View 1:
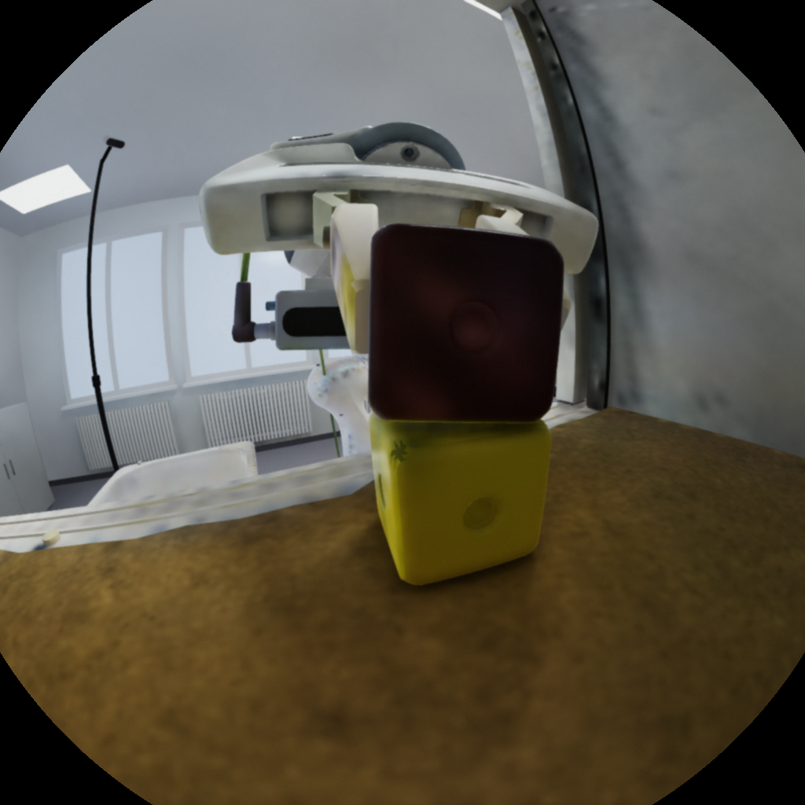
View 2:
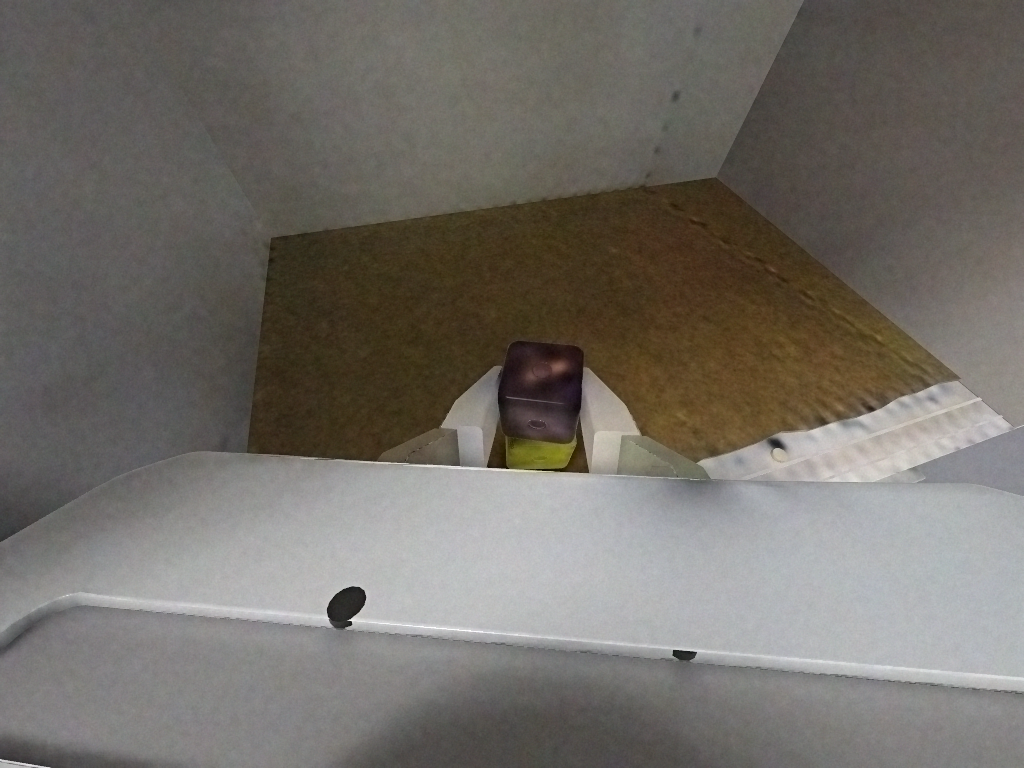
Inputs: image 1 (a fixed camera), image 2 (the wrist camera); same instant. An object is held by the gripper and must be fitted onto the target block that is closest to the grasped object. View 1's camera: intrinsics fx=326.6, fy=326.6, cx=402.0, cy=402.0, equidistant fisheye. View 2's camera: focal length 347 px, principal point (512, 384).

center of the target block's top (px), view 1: (452, 410)
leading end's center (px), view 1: (450, 400)
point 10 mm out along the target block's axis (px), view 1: (451, 367)
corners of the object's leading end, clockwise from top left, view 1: (379, 382), (499, 386), (550, 427), (369, 424)
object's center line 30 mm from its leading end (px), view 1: (457, 268)
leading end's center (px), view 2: (540, 412)
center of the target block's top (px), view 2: (539, 414)
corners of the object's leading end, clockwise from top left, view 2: (513, 382), (576, 389), (572, 446), (502, 438)
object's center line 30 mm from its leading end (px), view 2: (542, 377)
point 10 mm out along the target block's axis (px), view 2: (541, 405)
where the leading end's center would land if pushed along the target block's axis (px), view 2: (540, 414)
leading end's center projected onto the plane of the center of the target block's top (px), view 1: (450, 410)
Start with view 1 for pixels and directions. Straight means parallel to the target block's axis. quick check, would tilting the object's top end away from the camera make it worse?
no
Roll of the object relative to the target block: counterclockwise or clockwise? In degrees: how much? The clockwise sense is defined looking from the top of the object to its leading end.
clockwise, 12°
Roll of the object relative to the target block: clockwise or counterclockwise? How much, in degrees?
clockwise, 12°
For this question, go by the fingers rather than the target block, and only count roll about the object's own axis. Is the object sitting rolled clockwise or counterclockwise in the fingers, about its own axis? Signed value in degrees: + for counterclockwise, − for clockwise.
-5
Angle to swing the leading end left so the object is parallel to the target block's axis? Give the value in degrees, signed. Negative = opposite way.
-5
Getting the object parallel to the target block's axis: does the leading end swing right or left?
right
